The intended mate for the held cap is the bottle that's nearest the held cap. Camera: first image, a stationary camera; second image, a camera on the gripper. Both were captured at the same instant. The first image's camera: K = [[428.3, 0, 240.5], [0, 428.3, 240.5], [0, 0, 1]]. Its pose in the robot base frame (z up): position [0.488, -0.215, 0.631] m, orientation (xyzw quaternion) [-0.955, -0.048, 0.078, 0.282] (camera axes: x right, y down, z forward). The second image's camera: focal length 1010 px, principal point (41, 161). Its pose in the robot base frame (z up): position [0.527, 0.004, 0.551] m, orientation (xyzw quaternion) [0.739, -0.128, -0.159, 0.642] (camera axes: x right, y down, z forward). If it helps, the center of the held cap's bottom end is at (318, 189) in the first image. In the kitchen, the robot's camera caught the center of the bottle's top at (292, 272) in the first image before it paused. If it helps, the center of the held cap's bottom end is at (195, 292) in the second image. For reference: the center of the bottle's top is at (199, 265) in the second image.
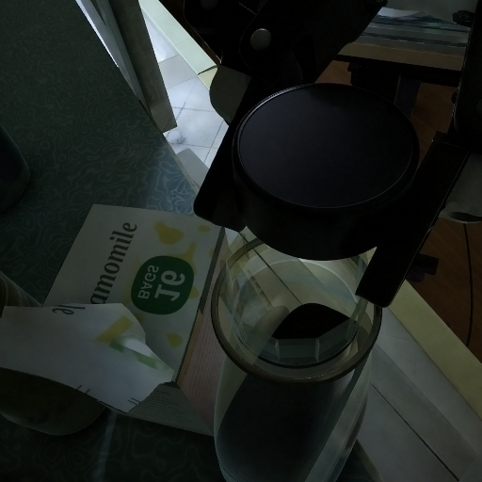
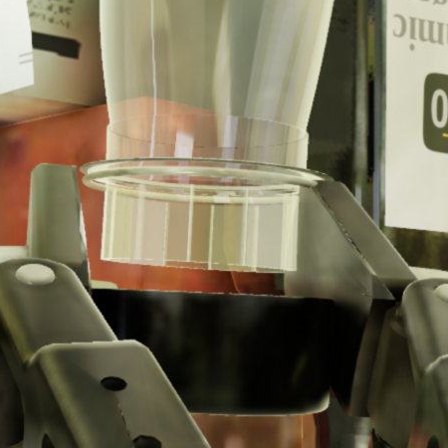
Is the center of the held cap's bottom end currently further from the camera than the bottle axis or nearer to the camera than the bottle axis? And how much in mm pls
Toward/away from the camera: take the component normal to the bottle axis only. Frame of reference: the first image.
20.5 mm further
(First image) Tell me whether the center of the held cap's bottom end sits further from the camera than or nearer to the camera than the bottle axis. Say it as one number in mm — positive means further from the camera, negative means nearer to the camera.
20.5
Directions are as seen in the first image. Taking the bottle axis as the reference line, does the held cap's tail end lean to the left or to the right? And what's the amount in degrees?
1.3 deg right
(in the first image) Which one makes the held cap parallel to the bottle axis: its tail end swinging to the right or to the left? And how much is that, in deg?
1.3 deg left
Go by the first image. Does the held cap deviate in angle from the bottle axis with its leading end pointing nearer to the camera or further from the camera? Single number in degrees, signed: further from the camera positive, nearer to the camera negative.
0.3
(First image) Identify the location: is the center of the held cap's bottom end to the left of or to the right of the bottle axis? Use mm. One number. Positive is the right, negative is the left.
5.9
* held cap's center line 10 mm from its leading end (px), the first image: (321, 160)
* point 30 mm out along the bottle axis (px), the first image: (288, 187)
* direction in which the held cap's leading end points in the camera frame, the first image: [0.10, 0.54, 0.83]
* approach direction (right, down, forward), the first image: [0.12, 0.55, 0.83]
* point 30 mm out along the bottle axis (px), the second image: (190, 443)
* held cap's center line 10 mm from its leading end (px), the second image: (193, 359)
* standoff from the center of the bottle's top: 4.9 mm
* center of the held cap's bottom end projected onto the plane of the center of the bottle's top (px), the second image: (197, 260)
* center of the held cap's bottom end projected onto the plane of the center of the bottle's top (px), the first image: (318, 201)
